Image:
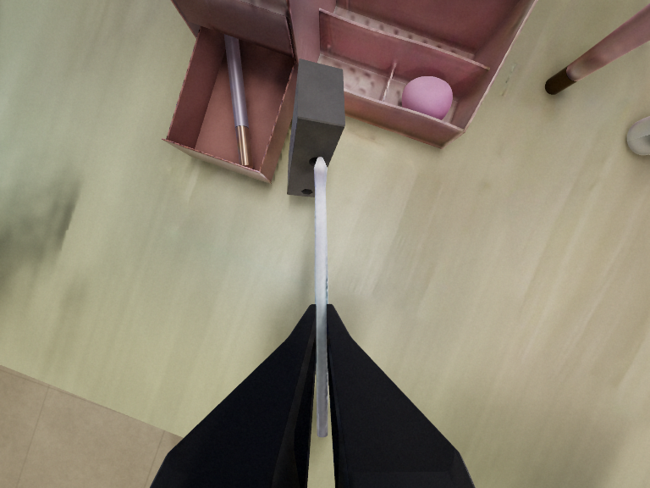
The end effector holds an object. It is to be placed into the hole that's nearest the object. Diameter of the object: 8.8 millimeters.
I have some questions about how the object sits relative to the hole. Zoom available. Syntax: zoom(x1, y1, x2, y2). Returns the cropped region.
zoom(270, 140, 370, 240)
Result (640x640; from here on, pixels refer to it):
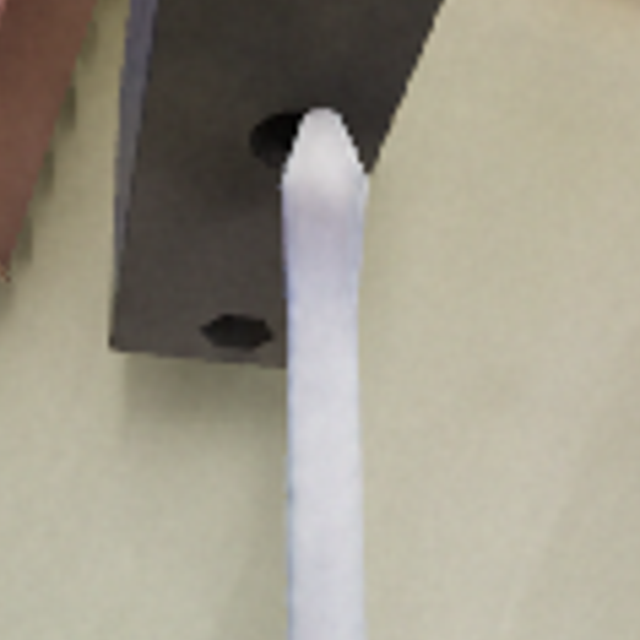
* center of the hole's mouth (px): [298, 143]
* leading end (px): [322, 122]
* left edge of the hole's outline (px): [248, 142]
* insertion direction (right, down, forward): [-0.01, -0.97, 0.25]
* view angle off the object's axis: 49.2 degrees
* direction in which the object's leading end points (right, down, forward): [-0.01, -0.95, 0.32]
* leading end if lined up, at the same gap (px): [298, 162]
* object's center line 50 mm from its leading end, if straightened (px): [324, 582]
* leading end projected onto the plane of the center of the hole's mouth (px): [321, 102]
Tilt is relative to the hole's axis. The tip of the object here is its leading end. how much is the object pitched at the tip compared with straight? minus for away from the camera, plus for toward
-4.3°
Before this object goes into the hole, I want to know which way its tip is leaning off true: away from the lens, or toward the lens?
Away from the lens
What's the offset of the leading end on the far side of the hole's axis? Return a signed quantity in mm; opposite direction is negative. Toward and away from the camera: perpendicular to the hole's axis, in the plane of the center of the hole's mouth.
-7
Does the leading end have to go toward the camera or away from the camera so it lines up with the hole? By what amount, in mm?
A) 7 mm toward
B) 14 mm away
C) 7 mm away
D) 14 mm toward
C
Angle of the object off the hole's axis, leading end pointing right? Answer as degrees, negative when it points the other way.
0.0
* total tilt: 4.3 degrees
